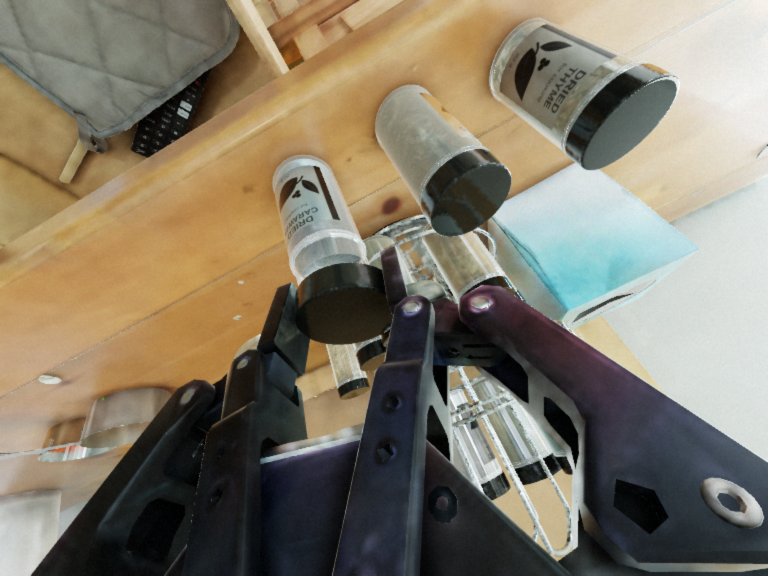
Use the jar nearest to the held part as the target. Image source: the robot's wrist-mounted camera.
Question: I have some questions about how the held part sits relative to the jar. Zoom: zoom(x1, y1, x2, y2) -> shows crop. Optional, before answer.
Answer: zoom(240, 130, 430, 320)
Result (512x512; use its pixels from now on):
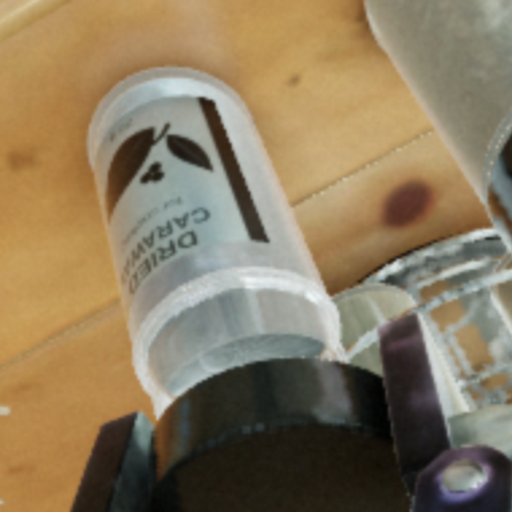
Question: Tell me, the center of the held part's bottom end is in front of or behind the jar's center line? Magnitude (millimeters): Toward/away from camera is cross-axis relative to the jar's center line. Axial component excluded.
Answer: 17 mm in front
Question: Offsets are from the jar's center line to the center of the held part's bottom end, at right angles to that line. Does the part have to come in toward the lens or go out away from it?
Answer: out
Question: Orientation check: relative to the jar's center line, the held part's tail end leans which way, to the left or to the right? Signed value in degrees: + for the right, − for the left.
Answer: -9
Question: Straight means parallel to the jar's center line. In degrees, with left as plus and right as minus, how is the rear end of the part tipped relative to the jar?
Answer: +9°
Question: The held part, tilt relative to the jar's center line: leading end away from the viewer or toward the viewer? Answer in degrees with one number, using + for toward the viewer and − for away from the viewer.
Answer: -6
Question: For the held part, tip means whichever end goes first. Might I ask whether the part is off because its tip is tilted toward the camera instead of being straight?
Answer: No
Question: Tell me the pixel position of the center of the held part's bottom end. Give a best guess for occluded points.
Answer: (287, 449)
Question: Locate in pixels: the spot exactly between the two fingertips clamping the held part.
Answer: (282, 408)
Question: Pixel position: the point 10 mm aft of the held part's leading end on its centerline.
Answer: (293, 499)
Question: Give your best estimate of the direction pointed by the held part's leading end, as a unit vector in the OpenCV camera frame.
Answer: [-0.18, -0.77, 0.61]
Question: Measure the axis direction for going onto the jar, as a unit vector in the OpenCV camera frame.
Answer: [-0.34, -0.79, 0.51]
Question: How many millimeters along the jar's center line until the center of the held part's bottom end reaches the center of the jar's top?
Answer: 24 mm
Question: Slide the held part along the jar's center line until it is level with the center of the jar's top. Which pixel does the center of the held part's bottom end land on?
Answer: (252, 343)
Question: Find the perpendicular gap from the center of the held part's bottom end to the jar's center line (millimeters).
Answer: 17
